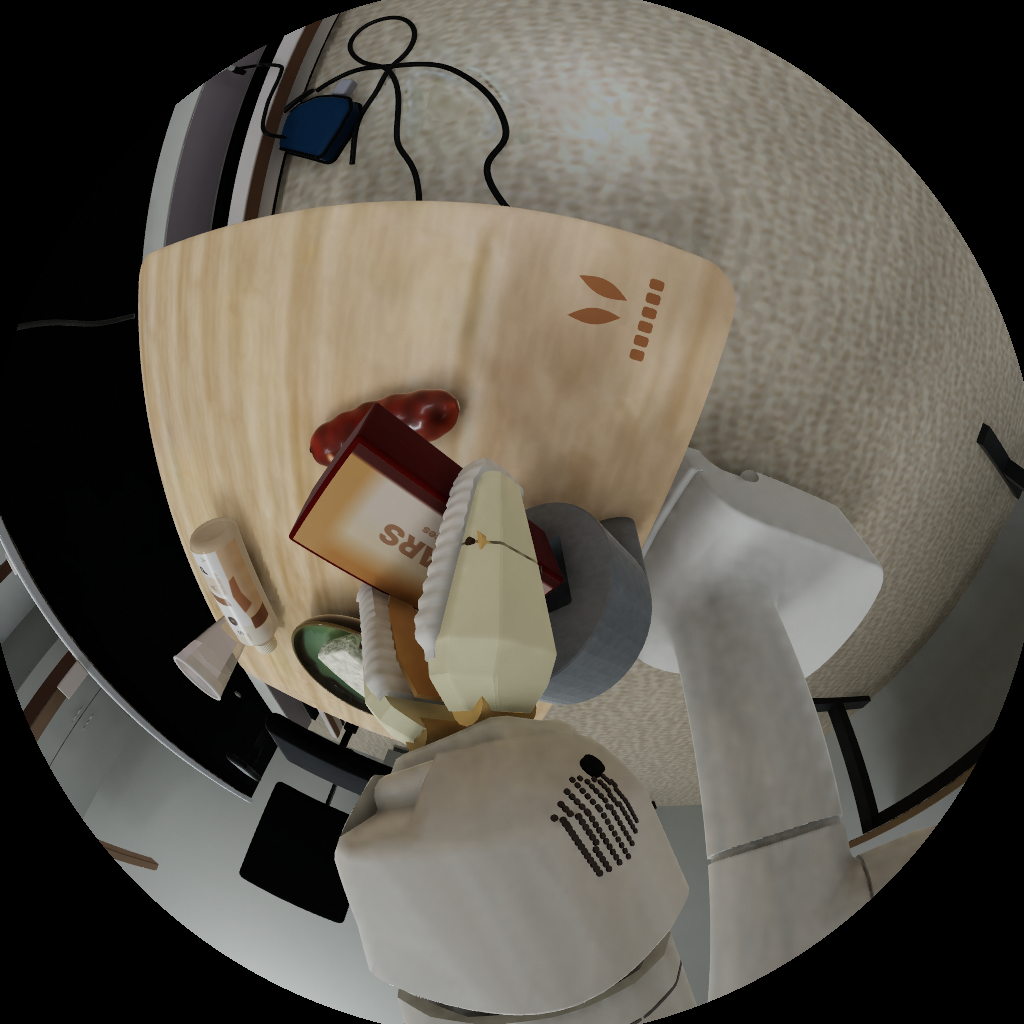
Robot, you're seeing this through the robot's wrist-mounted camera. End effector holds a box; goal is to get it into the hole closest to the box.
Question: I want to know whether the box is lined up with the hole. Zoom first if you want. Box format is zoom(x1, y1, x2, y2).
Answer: zoom(250, 400, 620, 770)
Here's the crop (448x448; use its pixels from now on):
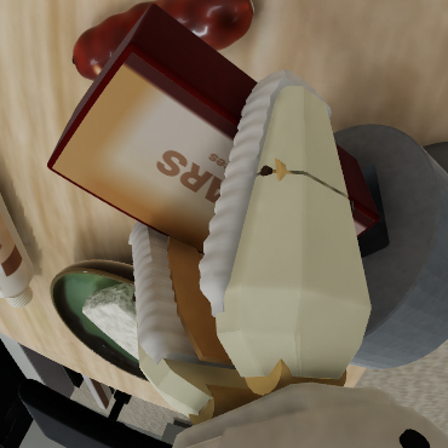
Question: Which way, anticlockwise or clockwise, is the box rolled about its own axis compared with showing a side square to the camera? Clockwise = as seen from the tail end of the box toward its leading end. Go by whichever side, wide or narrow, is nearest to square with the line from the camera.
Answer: clockwise
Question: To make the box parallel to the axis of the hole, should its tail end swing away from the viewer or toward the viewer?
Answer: toward
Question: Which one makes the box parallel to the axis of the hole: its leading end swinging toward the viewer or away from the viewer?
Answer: away
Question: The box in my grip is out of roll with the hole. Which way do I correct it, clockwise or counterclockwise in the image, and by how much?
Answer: Clockwise, by 12.4°.
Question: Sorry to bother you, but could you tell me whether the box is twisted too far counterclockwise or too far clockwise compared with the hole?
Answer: Counterclockwise
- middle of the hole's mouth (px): (326, 229)
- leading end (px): (321, 226)
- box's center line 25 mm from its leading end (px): (282, 202)
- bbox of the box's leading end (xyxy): [273, 159, 382, 294]
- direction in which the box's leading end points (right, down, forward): [0.69, 0.53, 0.50]
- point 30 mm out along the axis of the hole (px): (282, 203)
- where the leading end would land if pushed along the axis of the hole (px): (326, 229)
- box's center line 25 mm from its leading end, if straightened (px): (284, 204)
